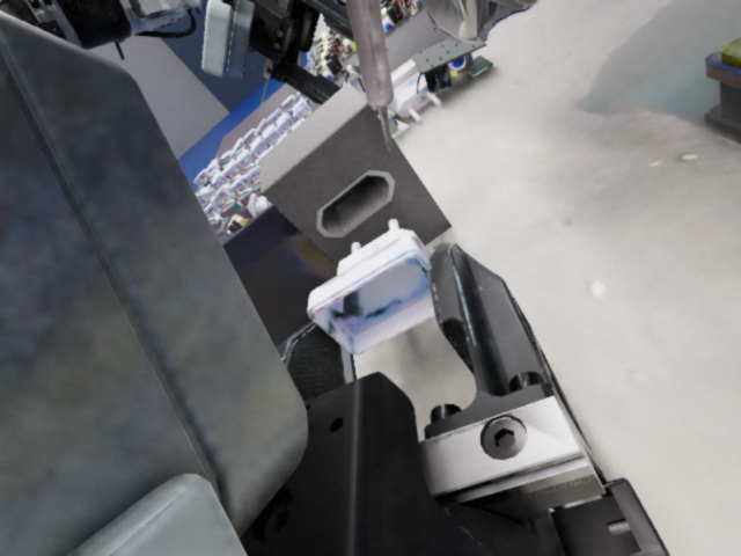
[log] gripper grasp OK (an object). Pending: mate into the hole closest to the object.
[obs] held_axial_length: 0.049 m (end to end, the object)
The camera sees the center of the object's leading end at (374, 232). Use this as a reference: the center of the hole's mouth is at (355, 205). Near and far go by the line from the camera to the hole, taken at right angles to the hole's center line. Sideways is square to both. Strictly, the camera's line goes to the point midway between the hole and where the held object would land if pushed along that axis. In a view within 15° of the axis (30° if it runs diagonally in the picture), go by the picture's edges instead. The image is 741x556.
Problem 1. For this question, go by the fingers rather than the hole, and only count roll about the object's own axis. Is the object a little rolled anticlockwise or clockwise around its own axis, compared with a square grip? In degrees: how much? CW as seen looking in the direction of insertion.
1 deg anticlockwise
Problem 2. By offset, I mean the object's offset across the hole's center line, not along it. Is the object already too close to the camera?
No
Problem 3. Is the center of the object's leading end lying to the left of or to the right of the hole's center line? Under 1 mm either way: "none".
Right
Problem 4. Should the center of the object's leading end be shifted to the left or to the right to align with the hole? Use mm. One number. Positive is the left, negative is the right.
3
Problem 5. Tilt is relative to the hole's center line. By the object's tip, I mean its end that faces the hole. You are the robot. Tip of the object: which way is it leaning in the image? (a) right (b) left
a
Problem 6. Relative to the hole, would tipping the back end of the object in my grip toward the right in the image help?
Yes
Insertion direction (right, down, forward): [-0.22, -0.58, 0.78]
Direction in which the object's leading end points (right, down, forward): [-0.05, -0.61, 0.79]
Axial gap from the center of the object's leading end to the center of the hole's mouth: 24 mm
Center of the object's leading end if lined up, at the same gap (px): (366, 229)
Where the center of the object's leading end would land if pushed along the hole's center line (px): (362, 208)
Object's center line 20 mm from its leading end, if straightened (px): (386, 258)
